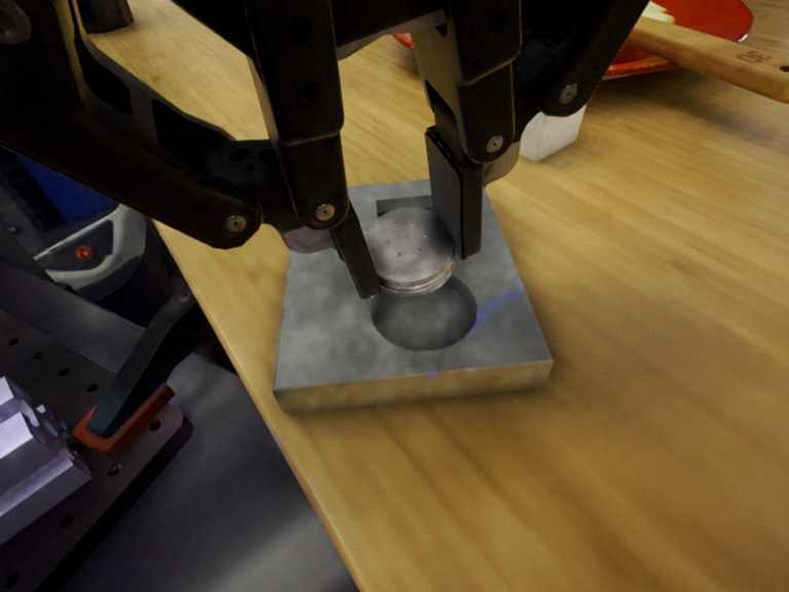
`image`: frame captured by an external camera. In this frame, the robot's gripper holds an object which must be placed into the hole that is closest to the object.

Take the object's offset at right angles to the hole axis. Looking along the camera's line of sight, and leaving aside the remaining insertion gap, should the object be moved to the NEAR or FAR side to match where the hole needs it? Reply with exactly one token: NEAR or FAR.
NEAR
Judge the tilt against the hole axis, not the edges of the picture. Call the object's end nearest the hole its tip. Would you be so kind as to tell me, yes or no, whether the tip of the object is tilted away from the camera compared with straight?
Yes
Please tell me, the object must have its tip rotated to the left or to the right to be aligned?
To the left.
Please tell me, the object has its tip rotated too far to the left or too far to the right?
Too far to the right.
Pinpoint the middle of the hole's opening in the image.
(423, 306)
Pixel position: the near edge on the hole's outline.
(425, 350)
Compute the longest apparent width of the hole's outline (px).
107
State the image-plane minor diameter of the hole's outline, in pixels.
81
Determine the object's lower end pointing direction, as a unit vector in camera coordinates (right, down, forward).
[0.13, 0.50, 0.86]
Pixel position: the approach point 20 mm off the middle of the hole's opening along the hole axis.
(422, 263)
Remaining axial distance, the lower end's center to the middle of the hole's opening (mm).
12.2 mm
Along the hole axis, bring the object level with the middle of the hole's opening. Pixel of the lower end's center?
(410, 284)
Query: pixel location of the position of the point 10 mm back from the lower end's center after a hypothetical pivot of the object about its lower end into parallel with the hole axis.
(408, 235)
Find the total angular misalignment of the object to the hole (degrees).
13
